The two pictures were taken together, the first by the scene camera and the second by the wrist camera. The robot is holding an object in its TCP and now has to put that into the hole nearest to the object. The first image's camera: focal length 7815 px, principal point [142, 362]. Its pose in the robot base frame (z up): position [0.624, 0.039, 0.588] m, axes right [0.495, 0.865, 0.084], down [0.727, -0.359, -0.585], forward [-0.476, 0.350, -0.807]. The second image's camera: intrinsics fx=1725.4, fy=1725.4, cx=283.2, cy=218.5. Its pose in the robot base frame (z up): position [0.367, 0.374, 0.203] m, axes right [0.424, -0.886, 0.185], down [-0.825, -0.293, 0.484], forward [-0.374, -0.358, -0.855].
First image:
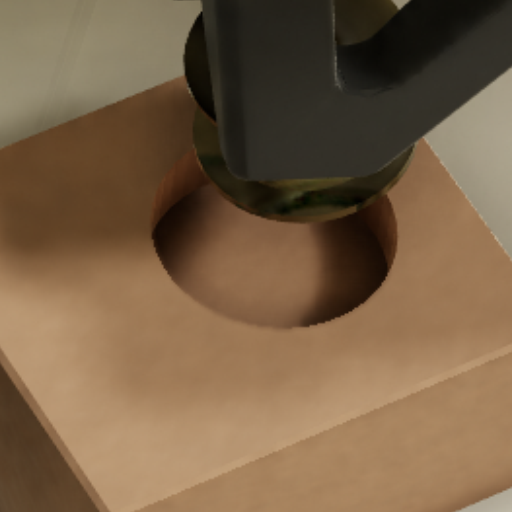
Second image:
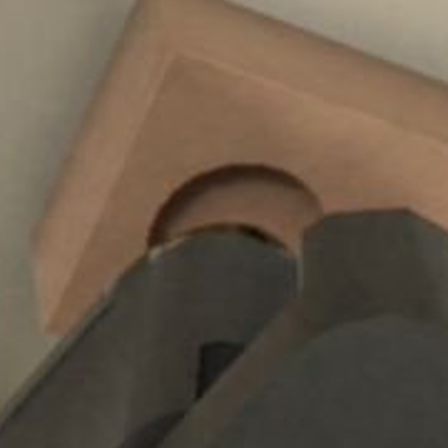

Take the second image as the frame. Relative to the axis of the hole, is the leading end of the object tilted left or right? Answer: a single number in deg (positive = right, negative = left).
-3.7
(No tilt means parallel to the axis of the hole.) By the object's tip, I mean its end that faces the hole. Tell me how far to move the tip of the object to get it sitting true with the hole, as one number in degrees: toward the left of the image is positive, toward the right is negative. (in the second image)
-3.7°
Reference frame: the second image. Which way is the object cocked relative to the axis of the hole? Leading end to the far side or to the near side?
near side
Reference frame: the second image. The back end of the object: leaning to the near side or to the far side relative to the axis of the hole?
far side
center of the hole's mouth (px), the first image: [274, 227]
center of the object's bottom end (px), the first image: [306, 132]
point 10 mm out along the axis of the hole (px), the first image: [285, 161]
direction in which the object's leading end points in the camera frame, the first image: [0.08, 0.58, 0.81]
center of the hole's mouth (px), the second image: [238, 245]
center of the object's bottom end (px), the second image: [213, 292]
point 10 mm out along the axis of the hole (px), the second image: [252, 288]
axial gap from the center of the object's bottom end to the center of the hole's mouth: 9 mm
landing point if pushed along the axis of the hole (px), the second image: [202, 253]
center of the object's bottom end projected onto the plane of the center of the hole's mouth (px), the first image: [296, 194]
